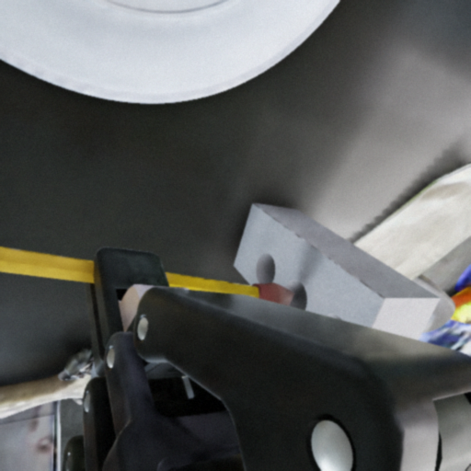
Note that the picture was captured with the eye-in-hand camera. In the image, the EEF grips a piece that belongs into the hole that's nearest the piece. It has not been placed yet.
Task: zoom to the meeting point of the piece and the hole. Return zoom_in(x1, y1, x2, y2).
zoom_in(180, 220, 320, 360)
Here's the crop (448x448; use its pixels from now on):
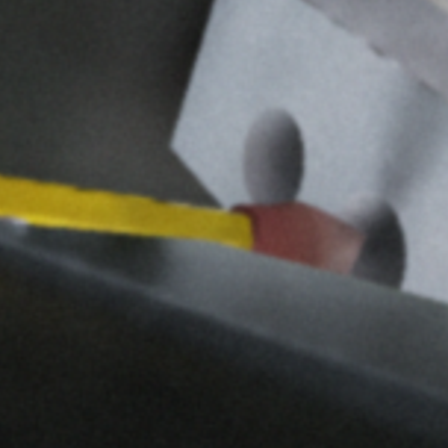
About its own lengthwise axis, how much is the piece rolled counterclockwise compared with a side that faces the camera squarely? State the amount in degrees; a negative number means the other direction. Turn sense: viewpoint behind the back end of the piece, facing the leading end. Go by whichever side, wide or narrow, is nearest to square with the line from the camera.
-28
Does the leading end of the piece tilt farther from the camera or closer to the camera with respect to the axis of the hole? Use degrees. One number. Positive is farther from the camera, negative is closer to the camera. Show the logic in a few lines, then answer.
Leading end at (353,255)
50 mm back along its center line: (49,213)
If it were straight, that would be at (31,255)
The difference has a component of 14.2 px closer to the camera
At about 3.28 px/mm, that's 14.2 / 3.28 = 4.3 mm
Its back end leans asin(4.3 / 50) = 5° that way, so its leading end points farther from the camera
Answer: +5
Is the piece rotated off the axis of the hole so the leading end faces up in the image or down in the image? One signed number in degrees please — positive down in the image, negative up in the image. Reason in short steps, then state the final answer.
Leading end at (353,255)
50 mm back along its center line: (49,213)
If it were straight, that would be at (31,255)
The difference has a component of 41.2 px up in the image
At about 8.34 px/mm, that's 41.2 / 8.34 = 4.9 mm
Its back end leans asin(4.9 / 50) = 6° that way, so its leading end points down in the image
Answer: +6
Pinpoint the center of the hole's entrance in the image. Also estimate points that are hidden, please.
(365,253)
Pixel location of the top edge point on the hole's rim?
(363,191)
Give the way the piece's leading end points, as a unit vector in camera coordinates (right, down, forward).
[0.82, 0.20, 0.54]
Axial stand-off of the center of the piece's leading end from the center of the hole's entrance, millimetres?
2.4 mm
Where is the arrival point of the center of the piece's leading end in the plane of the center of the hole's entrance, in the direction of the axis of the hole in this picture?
(366,255)
